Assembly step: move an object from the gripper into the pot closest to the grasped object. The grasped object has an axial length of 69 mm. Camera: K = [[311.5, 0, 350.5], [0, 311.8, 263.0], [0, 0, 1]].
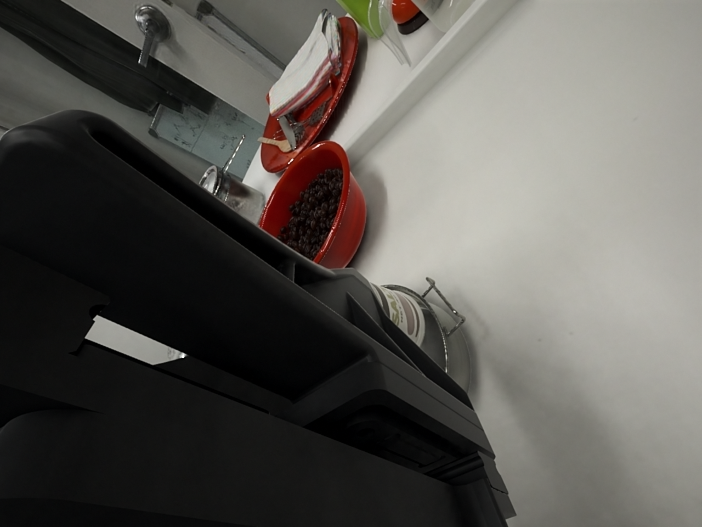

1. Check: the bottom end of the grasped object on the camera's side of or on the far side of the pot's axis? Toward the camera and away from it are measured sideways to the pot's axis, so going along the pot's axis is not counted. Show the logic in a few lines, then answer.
Leading end at (389,327), pot at (378,359)
Gap along the axis ≈ 7.5 mm
Pushed straight in, it lands at (397,329)
Its miss has a component of 14.7 px towards the camera
Scale that way ≈ 1.2 px/mm
Offset = 14.7 / 1.2 = 12.2 mm
=> camera's side

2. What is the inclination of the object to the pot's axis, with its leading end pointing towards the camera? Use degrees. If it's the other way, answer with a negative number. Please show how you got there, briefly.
Leading end at (389,327)
10 mm back along its center line: (382,325)
If it were straight, that would be at (378,324)
The difference has a component of 3.1 px towards the camera
At about 1.25 px/mm, that's 3.1 / 1.25 = 2.5 mm
Its back end leans asin(2.5 / 10) = 14° that way, so its leading end points away from the camera
=> -14

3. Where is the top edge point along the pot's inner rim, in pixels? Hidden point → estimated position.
(389,286)

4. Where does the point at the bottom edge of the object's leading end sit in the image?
(384,365)

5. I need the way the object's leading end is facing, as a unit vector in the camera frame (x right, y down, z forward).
[0.55, 0.29, 0.79]

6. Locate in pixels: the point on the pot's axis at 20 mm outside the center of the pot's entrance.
(355,356)

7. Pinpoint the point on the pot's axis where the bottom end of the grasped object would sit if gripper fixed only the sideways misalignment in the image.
(370,358)
